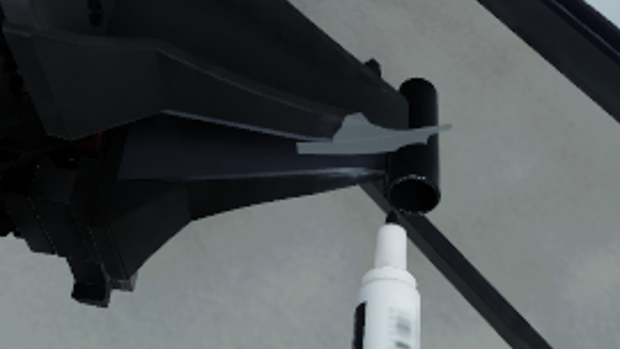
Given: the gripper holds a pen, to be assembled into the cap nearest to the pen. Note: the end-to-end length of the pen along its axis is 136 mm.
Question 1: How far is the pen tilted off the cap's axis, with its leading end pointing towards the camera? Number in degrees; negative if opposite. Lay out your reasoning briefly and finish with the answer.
Leading end at (392, 210)
30 mm back along its center line: (387, 308)
If it were straight, that would be at (386, 312)
The difference has a component of 3.7 px closer to the camera
At about 2.21 px/mm, that's 3.7 / 2.21 = 1.7 mm
Its tail end leans asin(1.7 / 30) = 3° that way, so its leading end points farther from the camera
=> -3
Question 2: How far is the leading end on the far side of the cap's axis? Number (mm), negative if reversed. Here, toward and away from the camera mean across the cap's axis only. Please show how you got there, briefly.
Leading end at (392, 210), cap at (412, 196)
Gap along the axis ≈ 3.3 mm
Pushed straight in, it lands at (393, 200)
Its miss has a component of 5.2 px farther from the camera
Scale that way ≈ 2.73 px/mm
Offset = 5.2 / 2.73 = 1.9 mm
=> 1.9
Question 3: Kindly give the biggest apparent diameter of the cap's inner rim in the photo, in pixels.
46
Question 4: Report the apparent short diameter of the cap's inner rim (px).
32
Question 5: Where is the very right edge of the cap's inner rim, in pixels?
(435, 198)
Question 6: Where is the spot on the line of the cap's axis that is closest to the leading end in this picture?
(412, 207)
